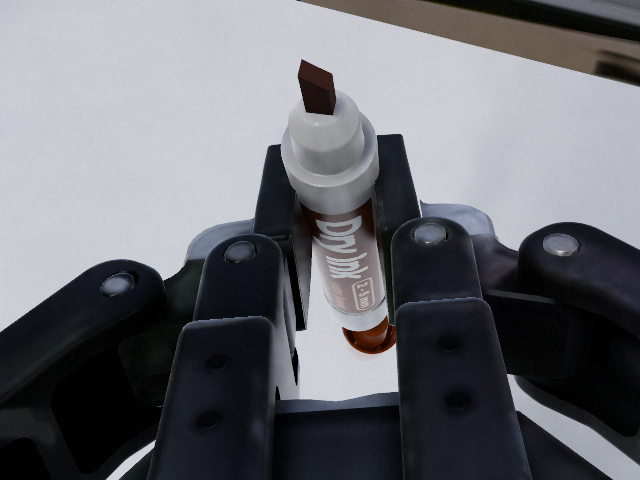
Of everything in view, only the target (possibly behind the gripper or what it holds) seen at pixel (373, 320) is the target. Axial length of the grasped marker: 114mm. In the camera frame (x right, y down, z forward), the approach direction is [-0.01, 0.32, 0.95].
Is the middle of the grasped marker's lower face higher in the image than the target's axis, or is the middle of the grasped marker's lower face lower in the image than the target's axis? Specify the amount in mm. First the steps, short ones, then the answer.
Leading end at (359, 301), target at (373, 320)
Gap along the axis ≈ 1.6 mm
Pushed straight on, it lands at (358, 303)
Its miss has a component of 16.9 px up in the image
Scale that way ≈ 3.34 px/mm
Offset = 16.9 / 3.34 = 5.1 mm
=> 5.1 mm higher

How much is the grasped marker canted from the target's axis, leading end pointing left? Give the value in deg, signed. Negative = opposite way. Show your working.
Leading end at (359, 301)
50 mm back along its center line: (346, 236)
If it were straight, that would be at (371, 248)
The difference has a component of 24.9 px left
At about 4.39 px/mm, that's 24.9 / 4.39 = 5.7 mm
Its top leans asin(5.7 / 50) = 7° that way, so its leading end points right
=> -7

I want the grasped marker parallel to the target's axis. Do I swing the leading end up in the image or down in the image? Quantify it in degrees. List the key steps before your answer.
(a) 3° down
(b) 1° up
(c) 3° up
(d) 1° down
Leading end at (359, 301)
50 mm back along its center line: (346, 236)
If it were straight, that would be at (371, 248)
The difference has a component of 12.4 px up in the image
At about 4.16 px/mm, that's 12.4 / 4.16 = 3.0 mm
Its top leans asin(3.0 / 50) = 3° that way, so its leading end points down in the image
=> c
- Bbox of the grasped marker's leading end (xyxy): [328, 272, 389, 331]
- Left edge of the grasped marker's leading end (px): (328, 302)
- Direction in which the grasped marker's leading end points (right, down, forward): [0.11, 0.38, 0.92]
